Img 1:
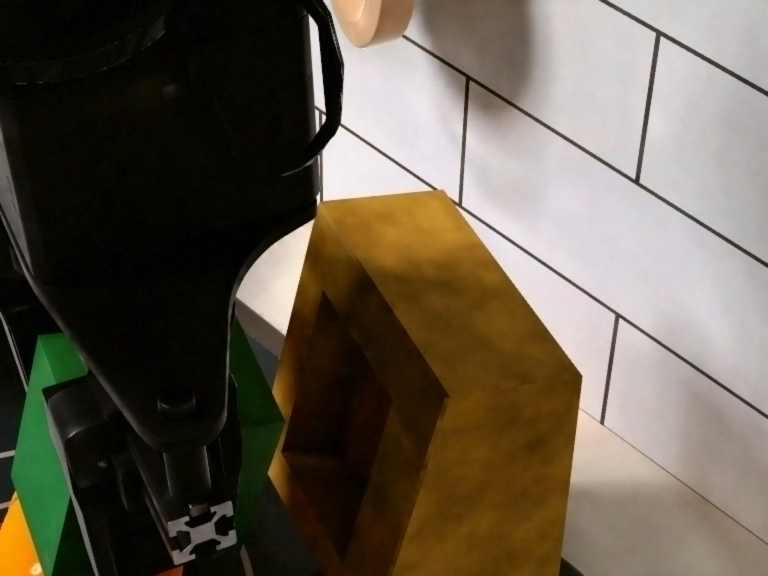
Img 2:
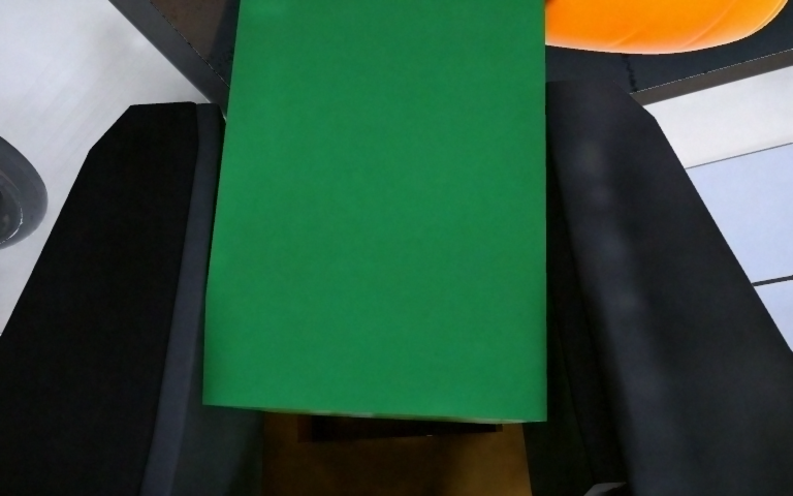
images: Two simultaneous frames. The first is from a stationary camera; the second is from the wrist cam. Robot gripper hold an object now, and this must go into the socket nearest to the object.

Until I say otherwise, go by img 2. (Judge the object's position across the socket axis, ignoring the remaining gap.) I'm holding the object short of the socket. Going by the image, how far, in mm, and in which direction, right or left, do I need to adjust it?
1.8 mm, left
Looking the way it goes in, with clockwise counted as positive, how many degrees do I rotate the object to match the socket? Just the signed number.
-6
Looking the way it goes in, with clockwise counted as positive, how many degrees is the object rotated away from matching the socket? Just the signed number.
+6
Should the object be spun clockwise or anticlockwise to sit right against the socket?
anticlockwise
